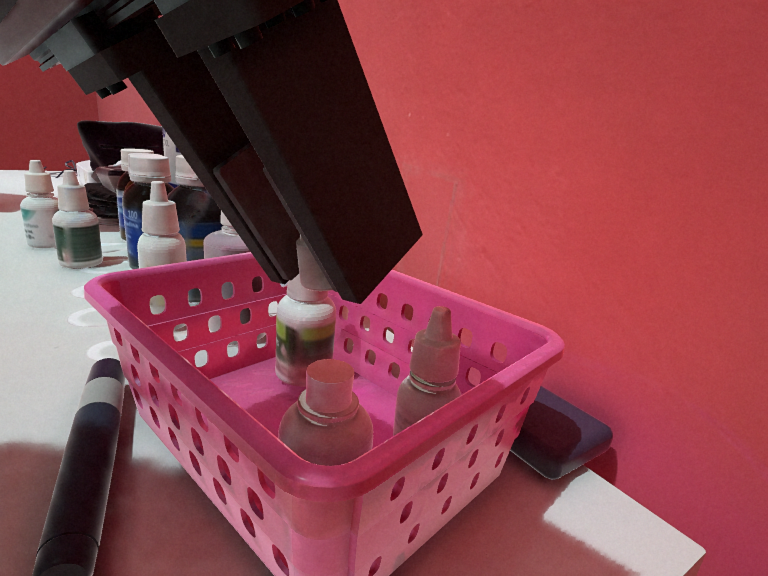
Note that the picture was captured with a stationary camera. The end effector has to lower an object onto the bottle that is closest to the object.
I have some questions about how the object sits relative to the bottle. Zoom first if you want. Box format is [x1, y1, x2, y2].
[230, 220, 430, 420]
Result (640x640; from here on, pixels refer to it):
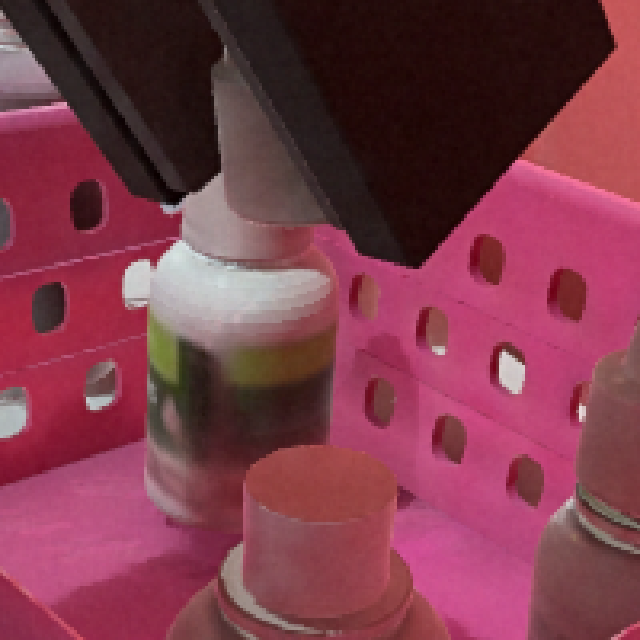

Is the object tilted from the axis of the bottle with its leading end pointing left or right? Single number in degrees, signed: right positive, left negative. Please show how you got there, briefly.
Leading end at (338, 183)
10 mm back along its center line: (315, 76)
If it were straight, that would be at (345, 73)
The difference has a component of 29.6 px left
At about 11.75 px/mm, that's 29.6 / 11.75 = 2.5 mm
Its top leans asin(2.5 / 10) = 14° that way, so its leading end points right
So: 14

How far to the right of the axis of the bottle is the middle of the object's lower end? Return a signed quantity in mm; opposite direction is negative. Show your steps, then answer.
Leading end at (338, 183), bottle at (322, 481)
Gap along the axis ≈ 29.7 mm
Pushed straight on, it lands at (320, 479)
Its miss has a component of 1.6 px left
Scale that way ≈ 10.63 px/mm
Offset = 1.6 / 10.63 = 0.2 mm
So: -0.2

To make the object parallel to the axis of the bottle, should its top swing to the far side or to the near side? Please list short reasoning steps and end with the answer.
If it were straight, the object would be seen about 71° from end-on
It's seen about 69° from end-on
Its top leans 71 - 69 = 2° to the near side, so its leading end points to the far side
So: Far side
